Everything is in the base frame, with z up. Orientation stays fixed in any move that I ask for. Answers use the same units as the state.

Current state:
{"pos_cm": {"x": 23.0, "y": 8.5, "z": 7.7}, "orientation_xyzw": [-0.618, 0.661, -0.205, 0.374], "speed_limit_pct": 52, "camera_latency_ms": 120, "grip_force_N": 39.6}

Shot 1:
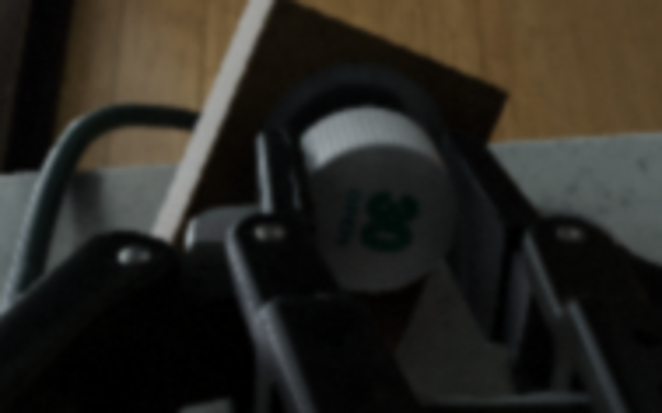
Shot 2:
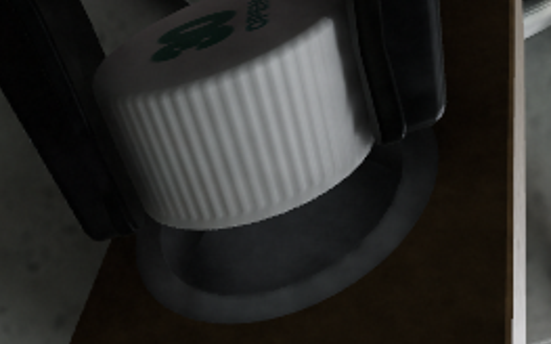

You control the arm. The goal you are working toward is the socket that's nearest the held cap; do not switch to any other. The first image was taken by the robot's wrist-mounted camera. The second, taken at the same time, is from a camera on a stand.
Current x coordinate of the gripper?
23.0
